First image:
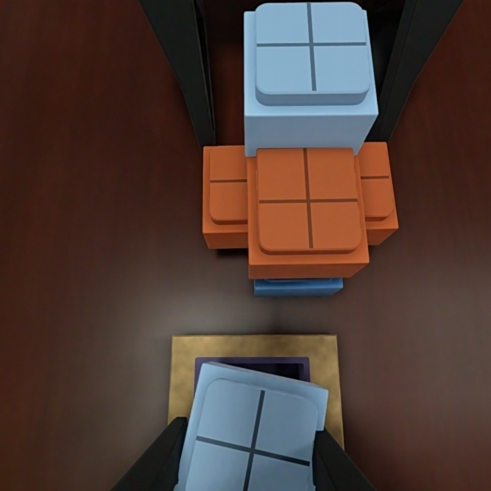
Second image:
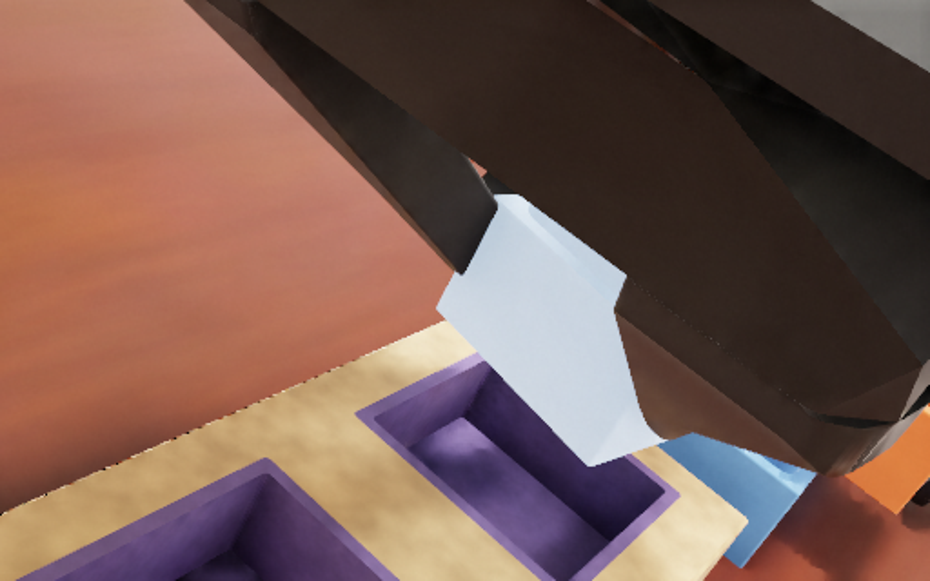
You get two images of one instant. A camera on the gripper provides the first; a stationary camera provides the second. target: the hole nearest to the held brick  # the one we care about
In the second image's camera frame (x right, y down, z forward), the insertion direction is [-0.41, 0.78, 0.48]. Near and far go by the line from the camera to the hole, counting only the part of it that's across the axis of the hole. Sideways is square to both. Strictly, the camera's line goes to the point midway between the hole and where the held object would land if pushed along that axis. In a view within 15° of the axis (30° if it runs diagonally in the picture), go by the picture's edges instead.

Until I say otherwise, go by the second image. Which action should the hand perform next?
Roll the held brick 12 degrees anticlockwise, as seen from its back end. Then push it straight in.
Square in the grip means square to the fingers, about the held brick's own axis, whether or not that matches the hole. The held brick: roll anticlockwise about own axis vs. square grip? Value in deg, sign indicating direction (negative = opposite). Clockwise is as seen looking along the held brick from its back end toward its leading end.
-11
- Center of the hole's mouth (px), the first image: (252, 418)
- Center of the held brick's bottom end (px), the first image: (252, 429)
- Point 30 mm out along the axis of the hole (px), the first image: (253, 438)
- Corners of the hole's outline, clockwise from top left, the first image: (200, 363), (303, 363), (308, 478), (197, 478)
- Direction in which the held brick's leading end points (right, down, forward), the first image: [0.02, 0.28, 0.96]
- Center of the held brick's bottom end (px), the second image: (579, 367)
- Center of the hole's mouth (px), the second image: (526, 456)
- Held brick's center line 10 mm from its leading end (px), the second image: (613, 312)
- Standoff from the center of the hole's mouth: 17.7 mm
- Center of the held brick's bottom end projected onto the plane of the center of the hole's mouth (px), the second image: (525, 455)
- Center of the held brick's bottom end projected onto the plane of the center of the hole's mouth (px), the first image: (251, 419)
